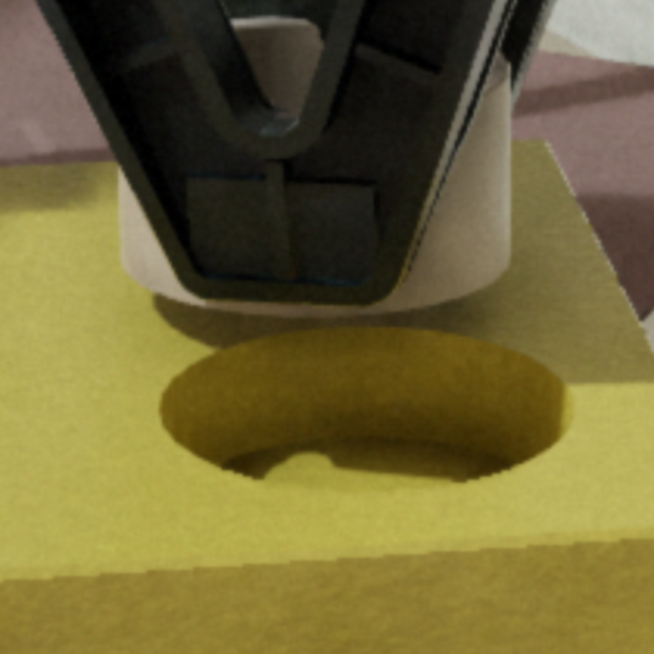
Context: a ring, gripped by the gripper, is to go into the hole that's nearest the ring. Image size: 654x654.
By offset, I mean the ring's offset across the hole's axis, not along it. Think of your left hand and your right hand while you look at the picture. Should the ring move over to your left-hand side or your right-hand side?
It should move over to the right-hand side.

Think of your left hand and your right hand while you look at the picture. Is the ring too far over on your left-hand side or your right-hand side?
It's too far over on the left-hand side.

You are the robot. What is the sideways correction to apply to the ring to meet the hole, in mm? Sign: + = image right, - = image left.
+3.3 mm

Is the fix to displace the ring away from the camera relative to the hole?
No

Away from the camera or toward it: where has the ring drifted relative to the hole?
Away from it

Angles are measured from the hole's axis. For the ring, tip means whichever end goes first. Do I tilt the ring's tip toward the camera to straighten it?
No.
